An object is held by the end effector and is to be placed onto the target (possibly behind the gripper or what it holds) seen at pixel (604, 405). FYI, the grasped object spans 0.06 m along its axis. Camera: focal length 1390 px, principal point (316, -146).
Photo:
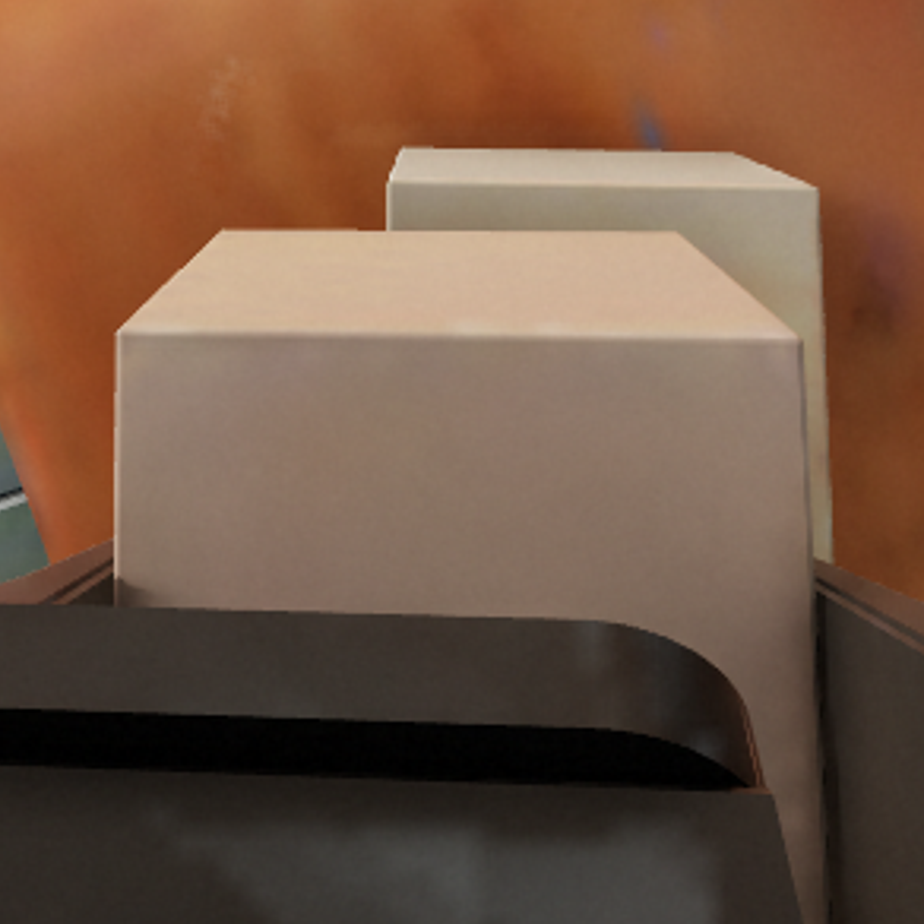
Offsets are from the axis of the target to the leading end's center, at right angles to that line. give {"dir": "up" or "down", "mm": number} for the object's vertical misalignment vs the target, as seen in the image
{"dir": "down", "mm": 4}
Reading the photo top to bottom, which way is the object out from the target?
Toward the bottom
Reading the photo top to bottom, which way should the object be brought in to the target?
Toward the top
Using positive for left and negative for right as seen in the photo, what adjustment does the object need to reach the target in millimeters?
-21 mm
